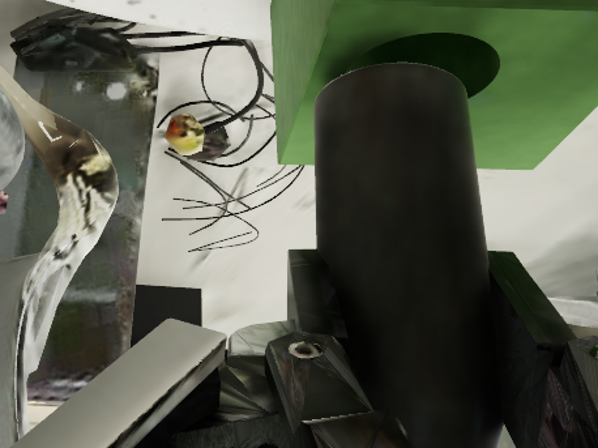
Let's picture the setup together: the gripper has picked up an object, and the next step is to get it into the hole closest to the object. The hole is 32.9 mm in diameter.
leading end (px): (388,100)
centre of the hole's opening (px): (419,76)
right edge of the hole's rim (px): (500,64)
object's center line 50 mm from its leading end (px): (405,332)
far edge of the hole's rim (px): (422,112)
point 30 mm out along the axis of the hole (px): (436,204)
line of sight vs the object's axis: 61°
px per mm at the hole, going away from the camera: 2.4
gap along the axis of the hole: 6 mm
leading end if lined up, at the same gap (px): (423,102)

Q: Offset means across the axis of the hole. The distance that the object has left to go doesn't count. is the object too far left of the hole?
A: yes

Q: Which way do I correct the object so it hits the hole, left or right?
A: right

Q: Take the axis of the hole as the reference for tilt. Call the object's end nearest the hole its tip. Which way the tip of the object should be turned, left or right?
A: It should be turned to the left.

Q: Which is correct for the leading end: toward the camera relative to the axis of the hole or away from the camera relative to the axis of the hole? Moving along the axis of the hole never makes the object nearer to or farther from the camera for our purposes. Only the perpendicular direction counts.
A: toward

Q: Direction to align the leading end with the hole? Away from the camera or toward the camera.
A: away
